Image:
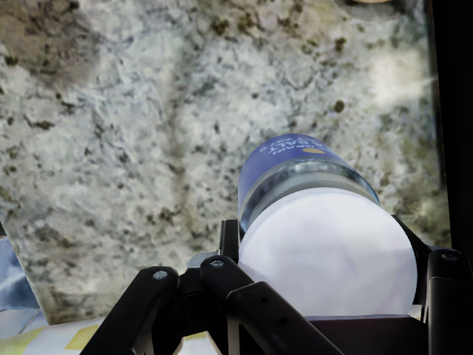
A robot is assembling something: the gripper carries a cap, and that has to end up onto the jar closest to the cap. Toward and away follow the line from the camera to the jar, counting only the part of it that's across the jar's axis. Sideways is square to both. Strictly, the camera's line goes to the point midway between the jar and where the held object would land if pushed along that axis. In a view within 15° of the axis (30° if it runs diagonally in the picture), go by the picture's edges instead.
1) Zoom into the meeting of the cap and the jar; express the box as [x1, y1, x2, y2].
[180, 85, 450, 355]
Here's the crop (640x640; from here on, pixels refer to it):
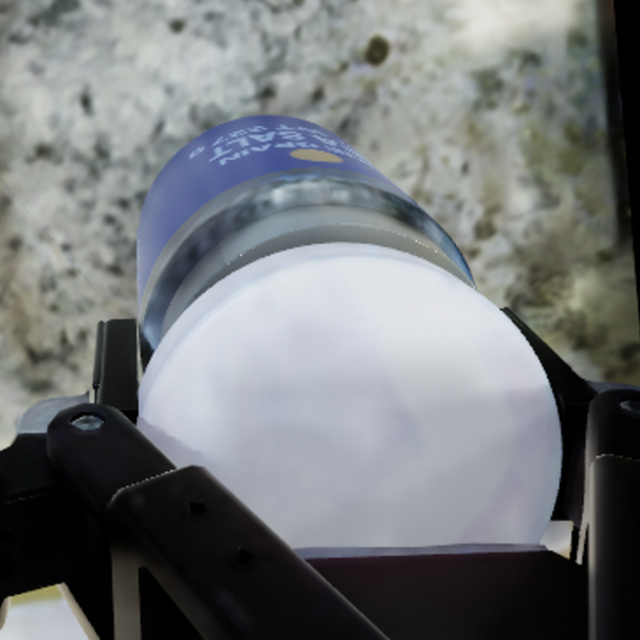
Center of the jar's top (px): (329, 385)
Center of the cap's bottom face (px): (331, 440)
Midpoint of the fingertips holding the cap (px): (294, 348)
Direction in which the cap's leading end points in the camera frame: [0.00, -0.14, 0.99]
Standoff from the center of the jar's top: 8.2 mm
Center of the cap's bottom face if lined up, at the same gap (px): (340, 408)
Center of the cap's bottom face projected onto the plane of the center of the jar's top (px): (320, 415)
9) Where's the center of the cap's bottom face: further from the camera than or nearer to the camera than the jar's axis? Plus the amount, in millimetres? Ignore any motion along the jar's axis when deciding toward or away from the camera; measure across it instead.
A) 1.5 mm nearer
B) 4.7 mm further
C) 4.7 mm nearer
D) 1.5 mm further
B
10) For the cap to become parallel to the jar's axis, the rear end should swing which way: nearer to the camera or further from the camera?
Further
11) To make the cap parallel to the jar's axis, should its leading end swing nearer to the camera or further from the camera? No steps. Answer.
Nearer
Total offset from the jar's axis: 5.9 mm
